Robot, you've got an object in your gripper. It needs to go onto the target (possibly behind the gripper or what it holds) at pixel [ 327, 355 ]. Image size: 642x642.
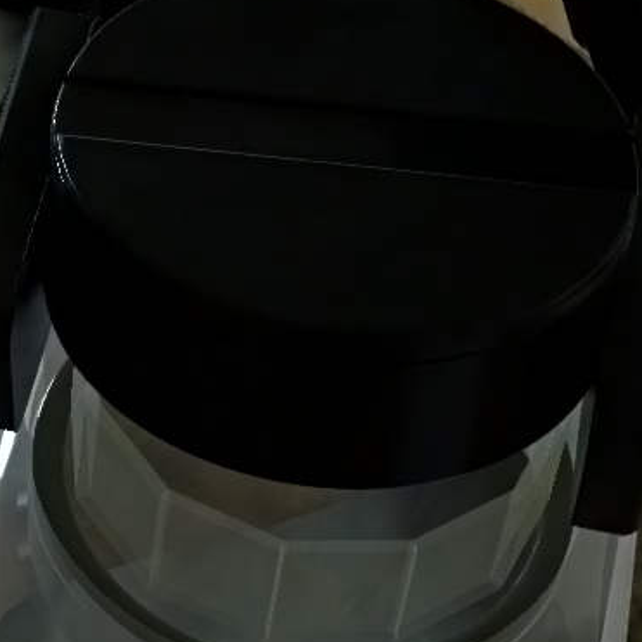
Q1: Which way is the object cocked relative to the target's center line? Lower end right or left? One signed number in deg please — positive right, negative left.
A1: 1.8

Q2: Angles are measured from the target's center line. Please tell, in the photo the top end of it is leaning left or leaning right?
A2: left

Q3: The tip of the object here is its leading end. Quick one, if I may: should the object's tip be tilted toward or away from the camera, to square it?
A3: Away

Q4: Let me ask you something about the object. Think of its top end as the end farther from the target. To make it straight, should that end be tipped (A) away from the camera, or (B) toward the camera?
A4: B

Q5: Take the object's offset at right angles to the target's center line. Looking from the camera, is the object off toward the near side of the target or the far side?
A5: Far side

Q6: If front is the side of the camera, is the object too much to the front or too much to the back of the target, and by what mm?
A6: Too much to the back, 3.9 mm.
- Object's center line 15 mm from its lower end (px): [344, 169]
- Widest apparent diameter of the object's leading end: 569 px
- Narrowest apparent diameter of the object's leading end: 380 px
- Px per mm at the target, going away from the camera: 7.8
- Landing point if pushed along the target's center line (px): [321, 323]
